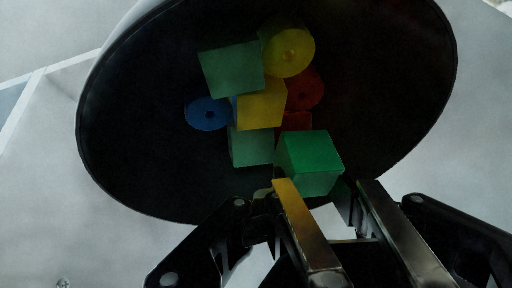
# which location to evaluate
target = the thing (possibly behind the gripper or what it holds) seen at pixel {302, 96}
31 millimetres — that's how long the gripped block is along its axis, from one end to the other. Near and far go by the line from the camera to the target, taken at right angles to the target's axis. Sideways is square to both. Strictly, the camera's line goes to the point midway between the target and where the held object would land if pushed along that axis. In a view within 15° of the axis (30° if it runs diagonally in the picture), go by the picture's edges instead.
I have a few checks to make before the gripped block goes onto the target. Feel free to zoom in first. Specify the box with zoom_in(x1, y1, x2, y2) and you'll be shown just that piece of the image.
zoom_in(190, 40, 390, 240)
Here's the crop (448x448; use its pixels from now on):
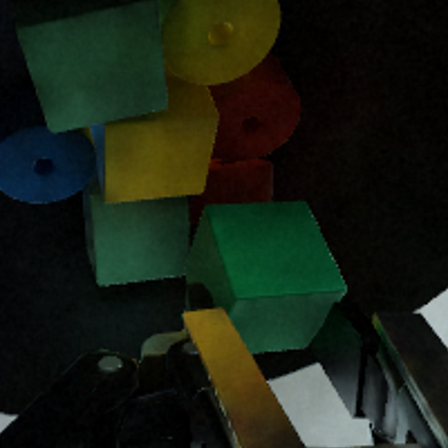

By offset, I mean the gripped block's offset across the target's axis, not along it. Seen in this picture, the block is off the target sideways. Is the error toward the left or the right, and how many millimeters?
Toward the left, 15.3 mm

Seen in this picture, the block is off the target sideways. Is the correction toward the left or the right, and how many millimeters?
Toward the right, 15.3 mm

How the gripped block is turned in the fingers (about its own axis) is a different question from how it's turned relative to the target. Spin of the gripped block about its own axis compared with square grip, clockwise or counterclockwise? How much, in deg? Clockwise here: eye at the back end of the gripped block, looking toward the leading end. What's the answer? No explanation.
Clockwise, 9 degrees

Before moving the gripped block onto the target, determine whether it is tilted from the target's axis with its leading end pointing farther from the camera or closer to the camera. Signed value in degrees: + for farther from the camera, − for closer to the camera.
1

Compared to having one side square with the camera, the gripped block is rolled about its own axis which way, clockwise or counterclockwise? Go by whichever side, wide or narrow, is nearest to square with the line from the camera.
Clockwise

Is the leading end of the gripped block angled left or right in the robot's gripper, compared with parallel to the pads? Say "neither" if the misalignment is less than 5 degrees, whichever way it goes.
Left

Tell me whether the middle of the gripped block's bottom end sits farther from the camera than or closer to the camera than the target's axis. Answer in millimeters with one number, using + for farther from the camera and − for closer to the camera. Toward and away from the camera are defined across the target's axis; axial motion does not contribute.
14.8

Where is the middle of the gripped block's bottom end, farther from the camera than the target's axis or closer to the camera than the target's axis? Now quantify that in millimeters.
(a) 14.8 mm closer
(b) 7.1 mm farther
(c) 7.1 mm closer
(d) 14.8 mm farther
d
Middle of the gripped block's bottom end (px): (241, 236)
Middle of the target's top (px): (251, 125)
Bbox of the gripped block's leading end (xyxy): [182, 199, 307, 270]
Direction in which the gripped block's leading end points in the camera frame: [-0.18, -0.77, 0.61]
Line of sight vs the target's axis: 46 degrees
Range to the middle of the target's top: 18.2 cm
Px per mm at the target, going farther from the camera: 2.3
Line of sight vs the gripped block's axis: 55 degrees
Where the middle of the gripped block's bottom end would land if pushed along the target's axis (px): (218, 173)
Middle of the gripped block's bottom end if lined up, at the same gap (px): (280, 189)
